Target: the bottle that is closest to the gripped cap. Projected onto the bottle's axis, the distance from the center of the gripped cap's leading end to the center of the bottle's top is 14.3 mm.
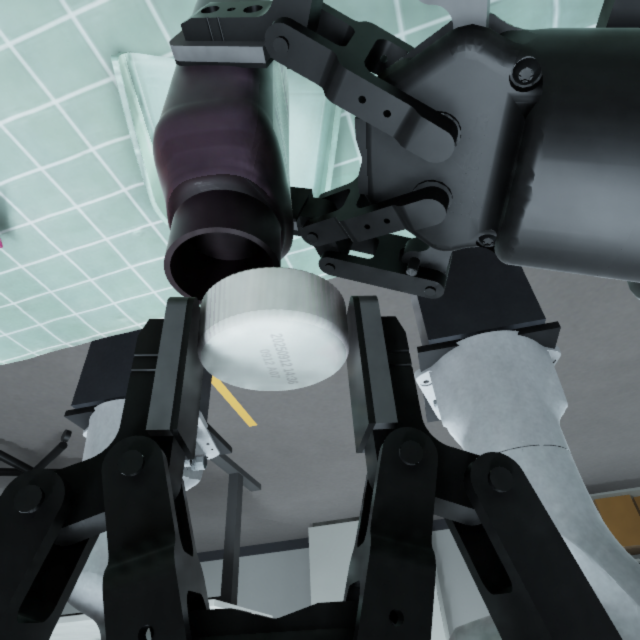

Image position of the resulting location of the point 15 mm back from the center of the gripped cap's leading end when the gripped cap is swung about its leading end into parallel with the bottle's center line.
(273, 355)
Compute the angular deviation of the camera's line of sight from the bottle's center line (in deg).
46°
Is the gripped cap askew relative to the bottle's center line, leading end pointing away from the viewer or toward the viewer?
Toward
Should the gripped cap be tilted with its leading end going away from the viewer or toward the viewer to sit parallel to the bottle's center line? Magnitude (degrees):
Away, 5°
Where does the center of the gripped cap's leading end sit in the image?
(274, 312)
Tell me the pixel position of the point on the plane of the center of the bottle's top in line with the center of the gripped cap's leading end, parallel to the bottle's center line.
(274, 277)
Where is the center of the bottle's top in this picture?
(223, 272)
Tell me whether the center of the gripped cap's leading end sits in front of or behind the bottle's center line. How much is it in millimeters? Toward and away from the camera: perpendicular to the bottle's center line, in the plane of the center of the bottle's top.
Behind, 0.4 mm
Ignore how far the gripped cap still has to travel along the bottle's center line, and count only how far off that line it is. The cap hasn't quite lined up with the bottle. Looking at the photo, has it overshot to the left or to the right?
It has overshot to the right.
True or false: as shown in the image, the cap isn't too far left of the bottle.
True
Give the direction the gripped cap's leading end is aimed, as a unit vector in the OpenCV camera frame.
[-0.07, -0.83, 0.55]
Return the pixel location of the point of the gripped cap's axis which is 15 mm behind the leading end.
(274, 357)
